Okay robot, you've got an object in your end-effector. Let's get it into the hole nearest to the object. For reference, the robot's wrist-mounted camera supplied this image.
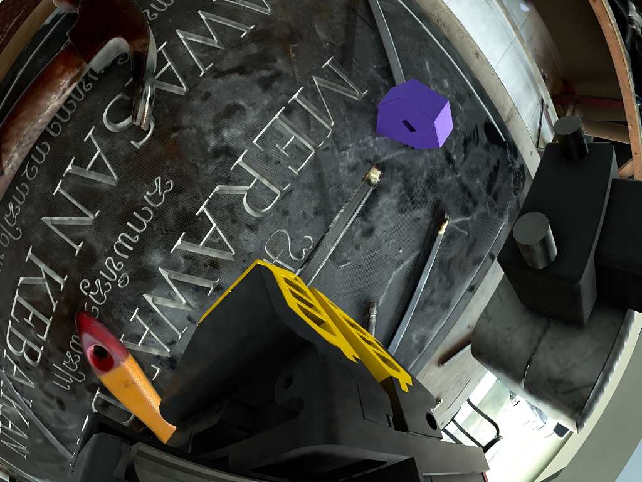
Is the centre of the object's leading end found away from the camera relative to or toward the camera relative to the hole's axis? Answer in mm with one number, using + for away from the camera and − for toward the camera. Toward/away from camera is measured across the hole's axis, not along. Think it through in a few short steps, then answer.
Leading end at (378, 168), hole at (408, 126)
Gap along the axis ≈ 32.6 mm
Pushed straight in, it lands at (412, 123)
Its miss has a component of 4.4 px toward the camera
Scale that way ≈ 0.95 px/mm
Offset = 4.4 / 0.95 = 4.6 mm
So: -4.6
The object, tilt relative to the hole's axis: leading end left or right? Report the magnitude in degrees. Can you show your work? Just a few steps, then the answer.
Leading end at (378, 168)
50 mm back along its center line: (321, 252)
If it were straight, that would be at (317, 251)
The difference has a component of 3.2 px right
At about 2.23 px/mm, that's 3.2 / 2.23 = 1.4 mm
Its tail end leans asin(1.4 / 50) = 2° that way, so its leading end points left
So: 2 deg left
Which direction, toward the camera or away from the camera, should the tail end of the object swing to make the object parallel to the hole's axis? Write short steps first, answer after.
If it were straight, the object would be seen about 69° from end-on
It's seen about 61° from end-on
Its tail end leans 69 - 61 = 8° toward the camera, so its leading end points away from the camera
So: away
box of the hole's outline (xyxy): [400, 119, 416, 132]
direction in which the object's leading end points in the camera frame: [0.56, -0.81, 0.19]
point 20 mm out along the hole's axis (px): (389, 152)
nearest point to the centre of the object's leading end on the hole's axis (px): (376, 170)
